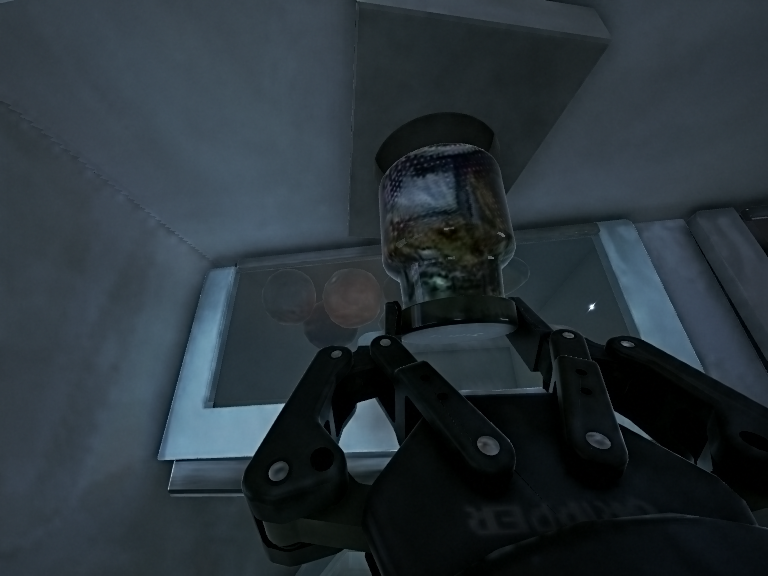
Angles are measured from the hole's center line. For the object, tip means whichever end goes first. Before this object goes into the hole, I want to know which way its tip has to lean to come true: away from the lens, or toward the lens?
Away from the lens
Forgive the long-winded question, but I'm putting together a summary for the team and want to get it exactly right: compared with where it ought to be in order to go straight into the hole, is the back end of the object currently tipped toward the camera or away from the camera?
Away
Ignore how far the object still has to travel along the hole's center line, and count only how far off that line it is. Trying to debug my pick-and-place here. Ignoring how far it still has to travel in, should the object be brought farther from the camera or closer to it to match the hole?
Closer
